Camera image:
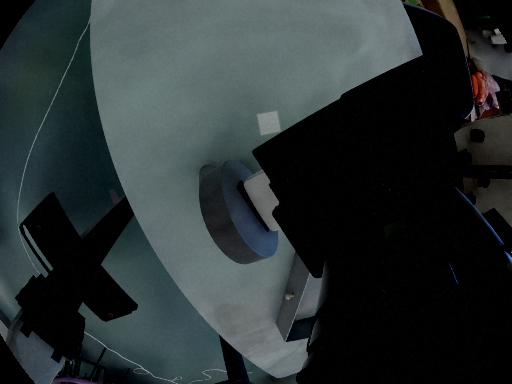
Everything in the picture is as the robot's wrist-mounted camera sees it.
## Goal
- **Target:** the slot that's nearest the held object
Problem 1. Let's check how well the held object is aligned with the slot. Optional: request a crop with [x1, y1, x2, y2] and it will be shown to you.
[210, 160, 310, 260]
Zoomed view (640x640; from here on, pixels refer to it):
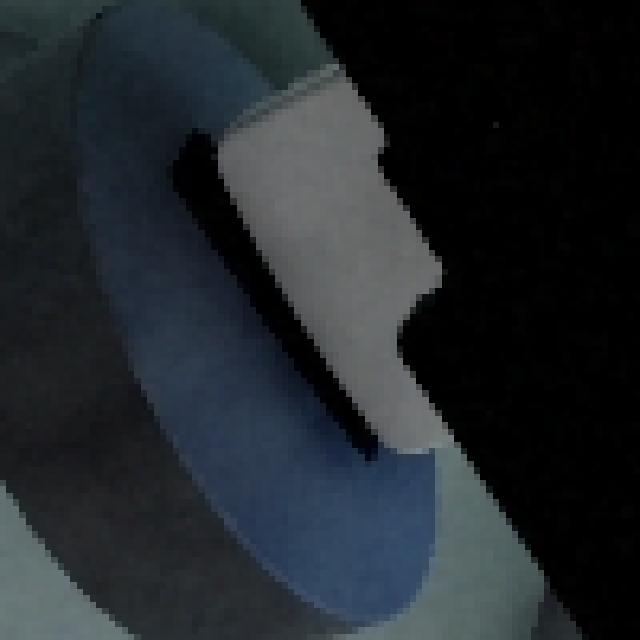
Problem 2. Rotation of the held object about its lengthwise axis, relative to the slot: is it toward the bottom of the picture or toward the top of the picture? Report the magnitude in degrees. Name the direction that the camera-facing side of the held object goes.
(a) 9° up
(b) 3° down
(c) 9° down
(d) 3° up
a
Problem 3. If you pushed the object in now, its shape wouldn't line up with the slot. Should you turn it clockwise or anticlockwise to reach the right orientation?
Turn it anticlockwise.
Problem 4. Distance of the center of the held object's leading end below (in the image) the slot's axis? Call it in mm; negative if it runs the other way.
0
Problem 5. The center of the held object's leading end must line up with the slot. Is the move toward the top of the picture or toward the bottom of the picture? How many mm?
0 mm
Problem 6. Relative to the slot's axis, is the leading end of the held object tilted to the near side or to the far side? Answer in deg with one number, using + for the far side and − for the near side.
1
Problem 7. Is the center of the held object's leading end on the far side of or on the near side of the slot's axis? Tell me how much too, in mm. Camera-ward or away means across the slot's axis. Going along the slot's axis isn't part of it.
Can't tell exactly from this view: somewhere between 5 mm to the near side and 7 mm to the far side. I'd look again from closer, or from another side.
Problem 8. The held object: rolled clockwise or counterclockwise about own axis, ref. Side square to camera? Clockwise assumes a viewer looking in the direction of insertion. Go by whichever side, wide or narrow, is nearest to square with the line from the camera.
counterclockwise
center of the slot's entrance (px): (285, 297)
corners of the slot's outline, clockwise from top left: (195, 117), (381, 392), (372, 471), (167, 180)
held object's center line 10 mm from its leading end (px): (363, 264)
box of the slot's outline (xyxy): [167, 117, 381, 471]
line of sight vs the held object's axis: 68°
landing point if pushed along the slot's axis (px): (282, 301)
